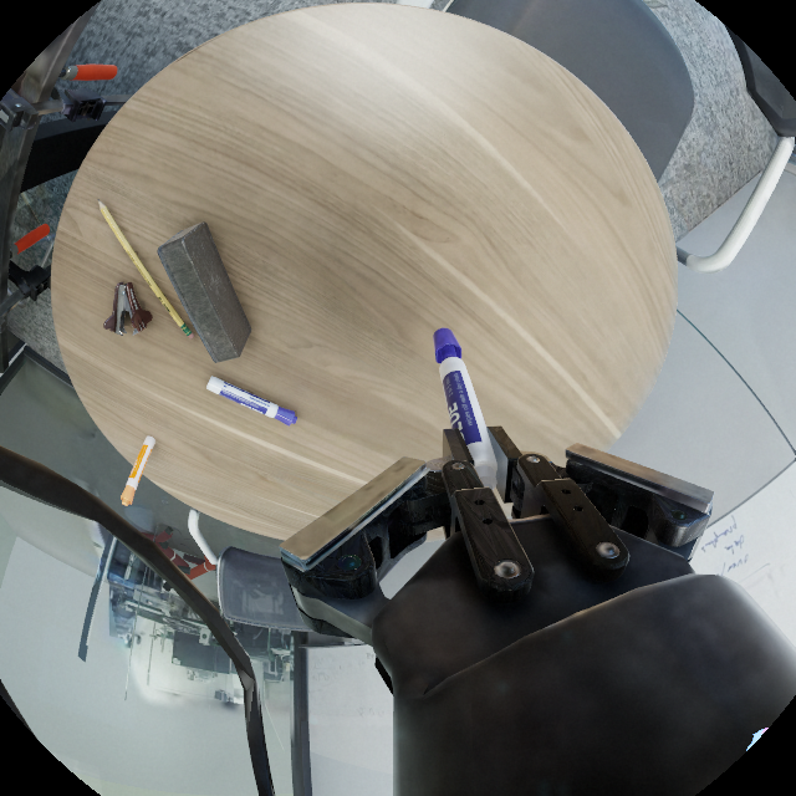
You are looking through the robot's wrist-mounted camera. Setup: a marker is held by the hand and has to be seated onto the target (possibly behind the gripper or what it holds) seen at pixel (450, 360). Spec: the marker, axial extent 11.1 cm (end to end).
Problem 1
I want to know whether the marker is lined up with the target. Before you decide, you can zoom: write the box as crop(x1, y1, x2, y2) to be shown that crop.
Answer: crop(390, 300, 520, 430)
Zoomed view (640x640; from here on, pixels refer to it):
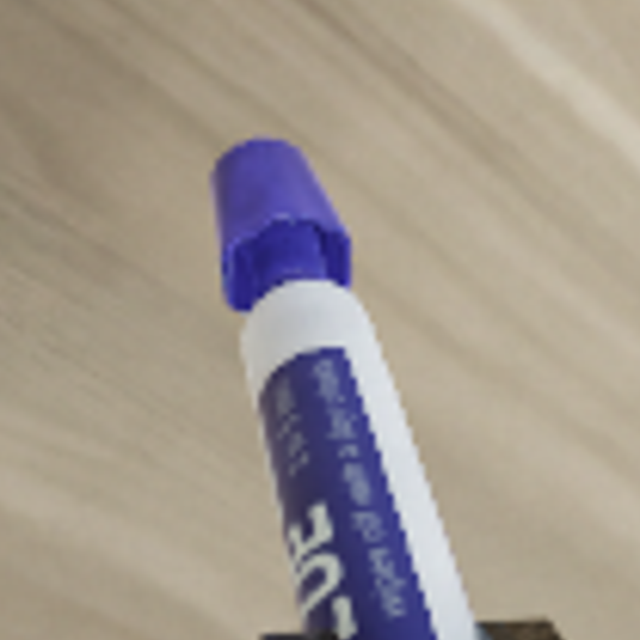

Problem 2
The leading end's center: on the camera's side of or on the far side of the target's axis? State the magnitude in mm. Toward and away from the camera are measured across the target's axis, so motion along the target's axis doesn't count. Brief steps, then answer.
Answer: Leading end at (305, 335), target at (295, 296)
Gap along the axis ≈ 7.8 mm
Pushed straight on, it lands at (294, 299)
Its miss has a component of 1.8 px away from the camera
Scale that way ≈ 5.61 px/mm
Offset = 1.8 / 5.61 = 0.3 mm
Final answer: 0.3 mm to the far side

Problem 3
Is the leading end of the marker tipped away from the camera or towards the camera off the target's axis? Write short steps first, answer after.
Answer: If it were straight, the marker would be seen about 41° from end-on
It's seen about 32° from end-on
Its rear end leans 41 - 32 = 9° towards the camera, so its leading end points away from the camera
Final answer: Away

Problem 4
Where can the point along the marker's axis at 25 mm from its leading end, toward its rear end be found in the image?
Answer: (335, 440)

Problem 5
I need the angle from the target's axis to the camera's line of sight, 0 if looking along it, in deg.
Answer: 40

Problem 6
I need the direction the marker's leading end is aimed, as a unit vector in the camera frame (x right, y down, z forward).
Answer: [-0.01, -0.58, 0.81]

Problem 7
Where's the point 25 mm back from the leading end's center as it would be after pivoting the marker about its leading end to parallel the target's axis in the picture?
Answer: (342, 465)
